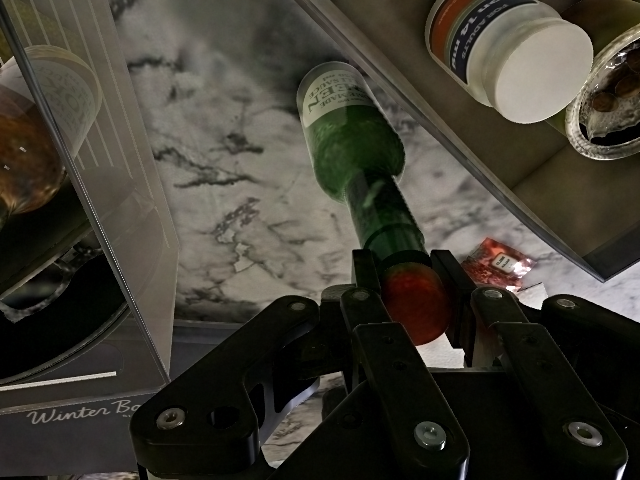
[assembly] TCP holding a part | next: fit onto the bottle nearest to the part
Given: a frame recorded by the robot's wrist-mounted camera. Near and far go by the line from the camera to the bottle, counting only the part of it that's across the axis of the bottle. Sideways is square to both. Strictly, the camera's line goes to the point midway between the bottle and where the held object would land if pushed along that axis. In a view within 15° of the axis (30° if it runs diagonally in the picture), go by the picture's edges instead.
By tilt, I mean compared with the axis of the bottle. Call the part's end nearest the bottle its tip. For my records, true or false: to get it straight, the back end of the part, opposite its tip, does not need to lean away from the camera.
False
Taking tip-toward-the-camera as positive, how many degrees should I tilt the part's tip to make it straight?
13.8 degrees
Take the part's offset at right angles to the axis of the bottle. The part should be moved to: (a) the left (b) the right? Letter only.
b
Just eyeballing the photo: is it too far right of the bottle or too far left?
It's too far left.
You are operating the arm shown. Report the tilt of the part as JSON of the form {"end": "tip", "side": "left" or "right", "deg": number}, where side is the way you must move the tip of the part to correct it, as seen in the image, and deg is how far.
{"end": "tip", "side": "left", "deg": 2.3}
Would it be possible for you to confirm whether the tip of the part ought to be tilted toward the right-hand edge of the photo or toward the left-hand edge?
It ought to be tilted toward the left-hand edge.
